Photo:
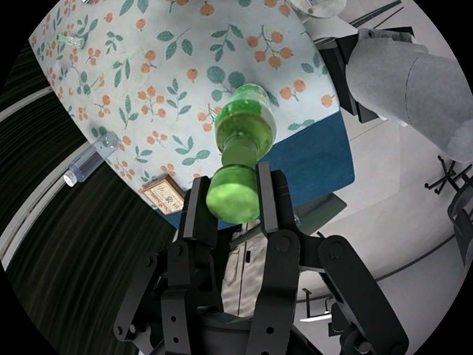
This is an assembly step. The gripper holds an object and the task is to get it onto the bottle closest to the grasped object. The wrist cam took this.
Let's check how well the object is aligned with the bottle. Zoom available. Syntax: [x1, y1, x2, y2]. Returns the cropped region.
[190, 110, 300, 220]
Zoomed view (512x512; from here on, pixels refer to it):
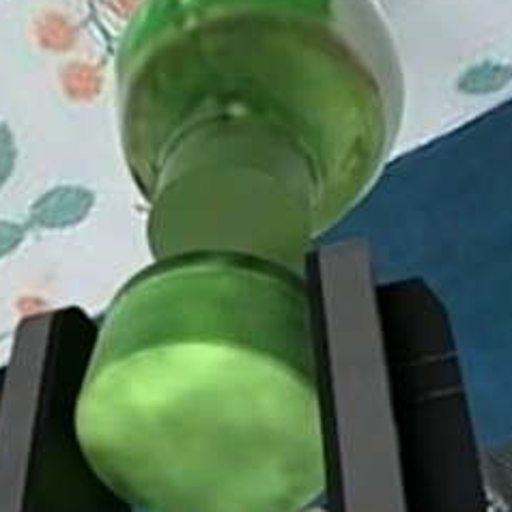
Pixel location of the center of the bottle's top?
[227, 238]
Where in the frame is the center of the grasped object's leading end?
[222, 352]
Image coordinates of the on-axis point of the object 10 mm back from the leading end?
[213, 407]
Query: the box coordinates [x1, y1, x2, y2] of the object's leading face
[102, 248, 343, 437]
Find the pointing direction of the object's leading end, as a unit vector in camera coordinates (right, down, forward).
[0.11, -0.60, 0.80]
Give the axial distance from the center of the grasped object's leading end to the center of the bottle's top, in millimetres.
26.5 mm
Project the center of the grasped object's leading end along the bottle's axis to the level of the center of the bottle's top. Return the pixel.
[240, 237]
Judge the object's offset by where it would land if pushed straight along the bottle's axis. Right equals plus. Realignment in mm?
-1.9 mm
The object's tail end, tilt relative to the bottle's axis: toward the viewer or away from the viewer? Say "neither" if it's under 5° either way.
neither
